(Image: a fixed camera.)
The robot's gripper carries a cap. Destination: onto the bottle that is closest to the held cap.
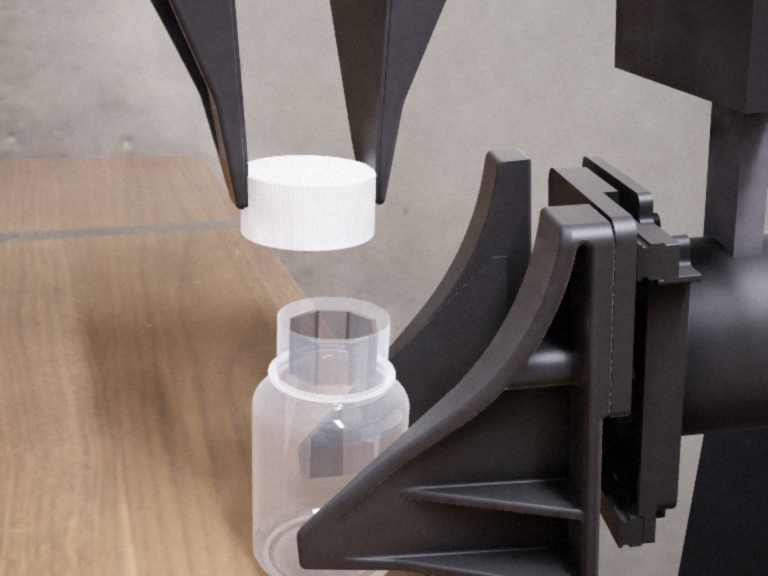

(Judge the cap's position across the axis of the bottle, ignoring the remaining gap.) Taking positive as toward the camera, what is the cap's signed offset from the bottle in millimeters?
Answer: -7 mm
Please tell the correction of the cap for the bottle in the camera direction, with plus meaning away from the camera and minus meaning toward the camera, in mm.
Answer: -7 mm
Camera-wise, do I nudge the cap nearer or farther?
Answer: nearer
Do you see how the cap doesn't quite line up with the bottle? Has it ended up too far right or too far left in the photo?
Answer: It's ended up too far left.
